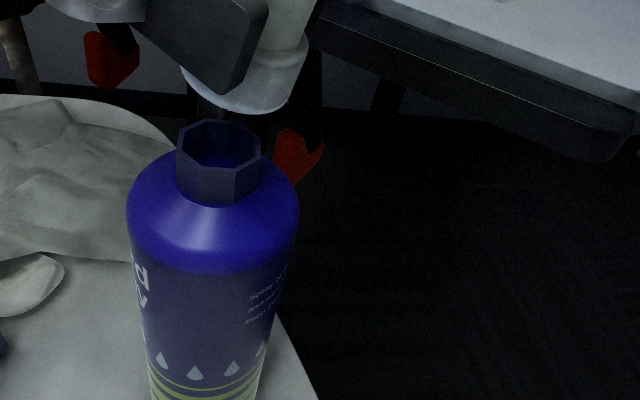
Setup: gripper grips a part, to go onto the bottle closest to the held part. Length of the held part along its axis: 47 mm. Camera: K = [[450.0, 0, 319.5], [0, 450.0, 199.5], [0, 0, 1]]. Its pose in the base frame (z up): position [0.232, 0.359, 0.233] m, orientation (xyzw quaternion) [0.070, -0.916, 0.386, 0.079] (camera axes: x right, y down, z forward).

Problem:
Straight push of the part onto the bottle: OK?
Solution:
Not yet. Swing the part's back end 12° to the left and 8° further from the camera, pivoting on its lower end. Move the part 3.2 mm to the left and 9.1 mm nearer to the camera. Then guide it straight on.
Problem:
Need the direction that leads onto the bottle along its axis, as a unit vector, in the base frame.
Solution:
[0.00, 0.00, -1.00]
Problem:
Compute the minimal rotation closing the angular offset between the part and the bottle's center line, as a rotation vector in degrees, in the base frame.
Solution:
[6, 13, 0]
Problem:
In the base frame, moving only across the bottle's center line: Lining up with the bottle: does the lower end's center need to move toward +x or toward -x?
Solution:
+x
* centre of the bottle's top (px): [219, 143]
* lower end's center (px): [237, 74]
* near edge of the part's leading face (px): [233, 112]
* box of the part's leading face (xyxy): [179, 37, 289, 115]
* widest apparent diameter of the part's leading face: 115 px
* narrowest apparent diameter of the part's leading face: 69 px
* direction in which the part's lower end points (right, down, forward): [-0.40, 0.57, 0.72]
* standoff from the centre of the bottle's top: 15.9 mm
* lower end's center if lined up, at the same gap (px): [222, 92]
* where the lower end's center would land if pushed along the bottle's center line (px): [233, 124]
